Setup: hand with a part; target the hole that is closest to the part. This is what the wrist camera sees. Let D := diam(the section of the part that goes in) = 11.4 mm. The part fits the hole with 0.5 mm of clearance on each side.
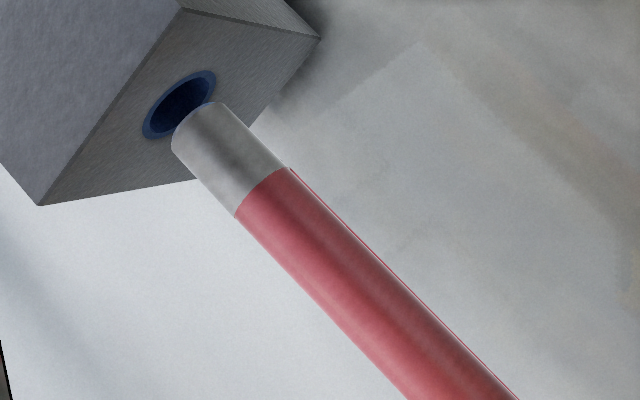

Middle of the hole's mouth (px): [179, 105]
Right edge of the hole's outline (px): [208, 80]
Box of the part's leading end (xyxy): [167, 97, 220, 149]
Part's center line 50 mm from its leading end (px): [417, 353]
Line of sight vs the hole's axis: 67 degrees
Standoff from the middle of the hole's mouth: 0.5 cm
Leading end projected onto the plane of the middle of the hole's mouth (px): [173, 101]
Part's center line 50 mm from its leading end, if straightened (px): [412, 358]
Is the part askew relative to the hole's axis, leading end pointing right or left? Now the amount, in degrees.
Left, 1 degree
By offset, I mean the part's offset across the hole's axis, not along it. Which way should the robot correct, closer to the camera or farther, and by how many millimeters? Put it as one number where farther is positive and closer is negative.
+3 mm
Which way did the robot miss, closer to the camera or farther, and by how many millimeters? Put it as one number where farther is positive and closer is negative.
-3 mm
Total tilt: 1 degree
